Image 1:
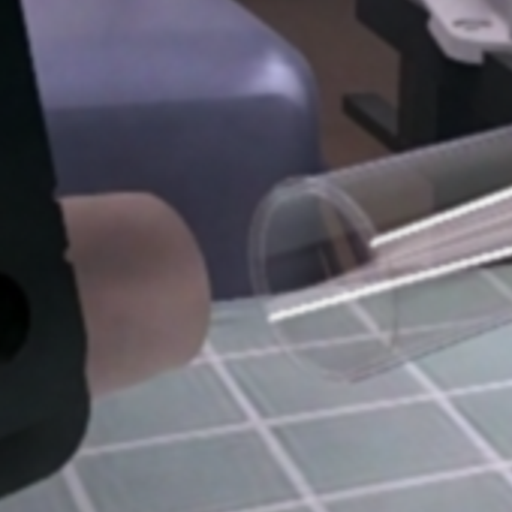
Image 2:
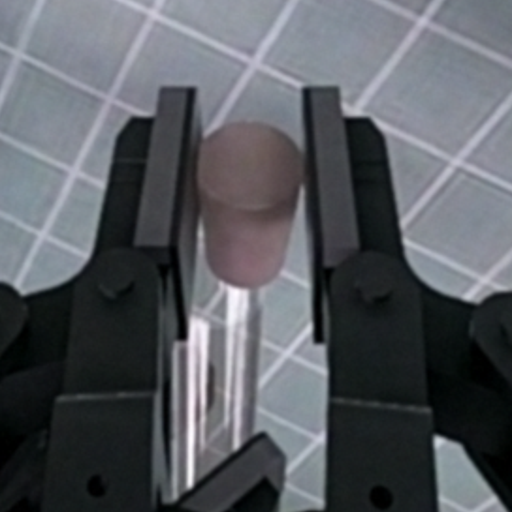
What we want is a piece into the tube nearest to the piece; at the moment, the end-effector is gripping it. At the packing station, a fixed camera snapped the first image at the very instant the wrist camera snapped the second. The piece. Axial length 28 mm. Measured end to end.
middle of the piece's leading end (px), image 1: (159, 280)
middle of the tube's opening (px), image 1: (315, 285)
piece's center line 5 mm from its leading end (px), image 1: (109, 292)
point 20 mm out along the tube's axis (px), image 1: (128, 345)
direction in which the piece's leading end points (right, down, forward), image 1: [0.66, -0.25, 0.71]
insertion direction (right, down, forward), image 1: [0.65, -0.30, 0.69]
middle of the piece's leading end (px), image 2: (244, 254)
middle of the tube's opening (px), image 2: (219, 281)
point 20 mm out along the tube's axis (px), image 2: (221, 216)
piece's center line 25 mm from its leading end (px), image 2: (249, 171)
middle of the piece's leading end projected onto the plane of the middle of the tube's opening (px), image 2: (242, 296)
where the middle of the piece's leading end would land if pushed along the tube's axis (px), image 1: (277, 246)

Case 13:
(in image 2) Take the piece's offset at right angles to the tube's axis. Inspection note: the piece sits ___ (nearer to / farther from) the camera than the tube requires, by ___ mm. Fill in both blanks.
Nearer to, 3.0 mm

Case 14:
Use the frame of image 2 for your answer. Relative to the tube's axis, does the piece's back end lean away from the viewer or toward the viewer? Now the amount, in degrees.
toward, 3°

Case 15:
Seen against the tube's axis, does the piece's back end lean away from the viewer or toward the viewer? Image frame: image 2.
toward
